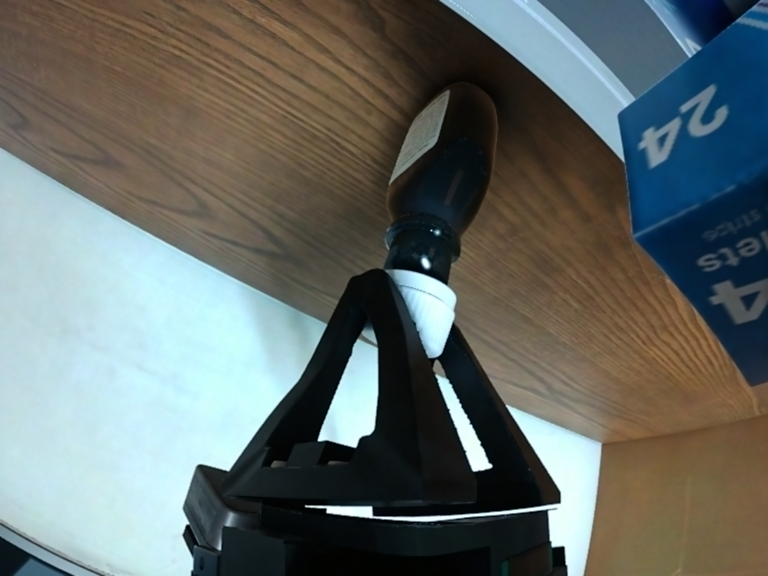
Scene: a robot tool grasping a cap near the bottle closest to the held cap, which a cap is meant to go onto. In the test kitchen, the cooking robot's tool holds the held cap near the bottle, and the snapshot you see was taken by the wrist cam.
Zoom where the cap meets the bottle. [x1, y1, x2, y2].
[340, 220, 470, 350]
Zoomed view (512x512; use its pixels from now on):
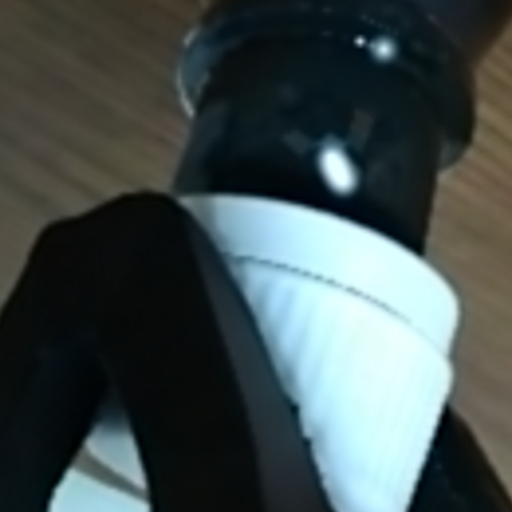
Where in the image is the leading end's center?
(303, 269)
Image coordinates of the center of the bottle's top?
(293, 234)
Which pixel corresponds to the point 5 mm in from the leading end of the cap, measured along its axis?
(287, 319)
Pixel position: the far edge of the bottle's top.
(278, 298)
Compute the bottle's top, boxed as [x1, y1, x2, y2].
[167, 154, 422, 303]
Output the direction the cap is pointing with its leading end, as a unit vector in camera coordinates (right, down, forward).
[0.31, -0.89, 0.33]
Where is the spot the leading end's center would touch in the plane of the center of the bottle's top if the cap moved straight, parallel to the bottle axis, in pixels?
(311, 236)
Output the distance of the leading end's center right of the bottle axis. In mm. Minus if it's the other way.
1.6
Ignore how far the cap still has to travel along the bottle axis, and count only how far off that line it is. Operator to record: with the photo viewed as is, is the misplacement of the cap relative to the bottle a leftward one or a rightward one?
Rightward
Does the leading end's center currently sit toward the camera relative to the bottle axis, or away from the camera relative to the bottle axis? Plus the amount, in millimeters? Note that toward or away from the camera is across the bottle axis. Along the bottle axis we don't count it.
toward, 0.3 mm
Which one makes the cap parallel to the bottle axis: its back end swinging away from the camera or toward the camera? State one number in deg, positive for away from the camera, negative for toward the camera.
-10
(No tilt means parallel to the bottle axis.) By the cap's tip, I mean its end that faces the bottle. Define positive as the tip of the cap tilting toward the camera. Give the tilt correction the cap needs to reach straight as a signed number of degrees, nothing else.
-10
